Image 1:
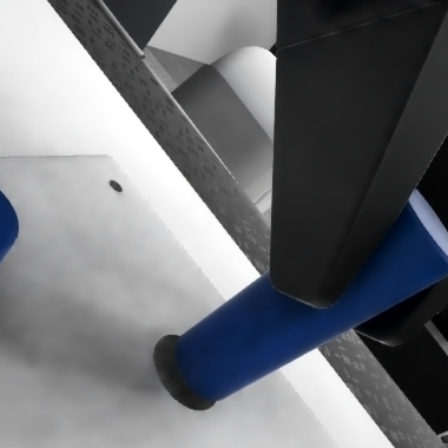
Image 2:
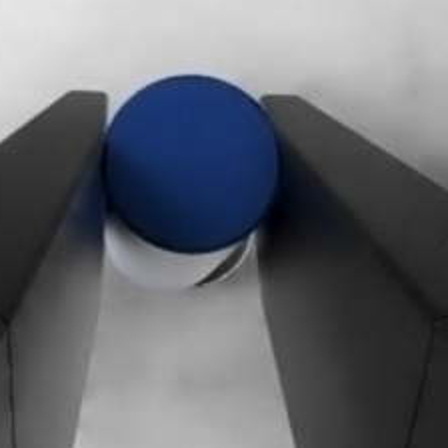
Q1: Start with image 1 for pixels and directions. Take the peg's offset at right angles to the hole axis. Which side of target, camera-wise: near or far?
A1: Far.
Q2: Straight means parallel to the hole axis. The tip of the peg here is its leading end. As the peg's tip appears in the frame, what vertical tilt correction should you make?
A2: Tip tilted down
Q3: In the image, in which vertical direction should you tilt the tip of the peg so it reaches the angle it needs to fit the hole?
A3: Down
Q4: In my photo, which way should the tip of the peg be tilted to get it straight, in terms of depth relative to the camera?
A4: Toward the camera
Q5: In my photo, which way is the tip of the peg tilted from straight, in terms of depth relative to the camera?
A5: Away from the camera
